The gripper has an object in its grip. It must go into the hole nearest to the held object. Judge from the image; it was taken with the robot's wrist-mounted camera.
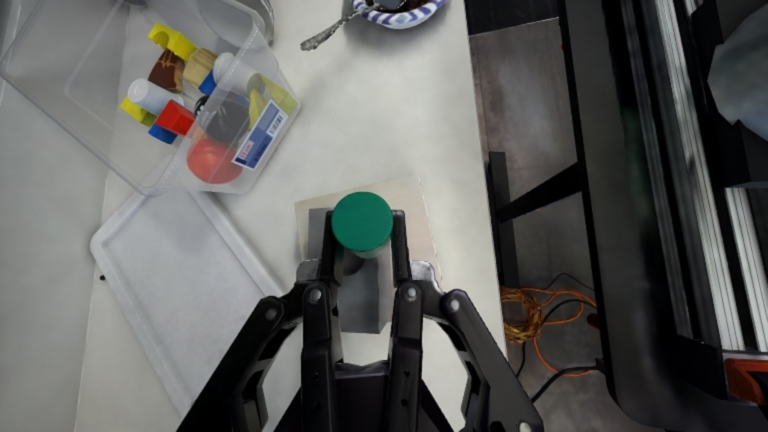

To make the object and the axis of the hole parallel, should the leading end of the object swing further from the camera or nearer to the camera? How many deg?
Nearer, 12.5 degrees
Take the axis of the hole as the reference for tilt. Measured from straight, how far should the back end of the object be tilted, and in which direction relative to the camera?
12.5°, away from the camera
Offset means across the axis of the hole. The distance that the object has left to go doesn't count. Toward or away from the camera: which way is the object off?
Toward the camera
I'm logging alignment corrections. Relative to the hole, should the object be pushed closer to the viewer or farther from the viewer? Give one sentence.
It should be pushed farther from the viewer.
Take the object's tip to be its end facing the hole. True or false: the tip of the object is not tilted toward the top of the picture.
True
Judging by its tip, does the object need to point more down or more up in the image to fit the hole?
up
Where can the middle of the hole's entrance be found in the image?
(344, 253)
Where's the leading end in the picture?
(367, 237)
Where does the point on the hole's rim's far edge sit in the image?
(323, 252)
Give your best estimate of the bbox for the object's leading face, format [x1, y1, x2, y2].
[347, 218, 388, 258]
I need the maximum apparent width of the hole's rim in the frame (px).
45 px
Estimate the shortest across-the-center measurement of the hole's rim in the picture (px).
42 px
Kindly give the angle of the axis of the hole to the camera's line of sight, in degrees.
20.8 degrees
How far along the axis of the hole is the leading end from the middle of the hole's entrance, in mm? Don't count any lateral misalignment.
5 mm
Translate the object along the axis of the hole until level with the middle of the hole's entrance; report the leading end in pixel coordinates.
(369, 238)
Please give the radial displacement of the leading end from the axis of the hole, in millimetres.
22 mm
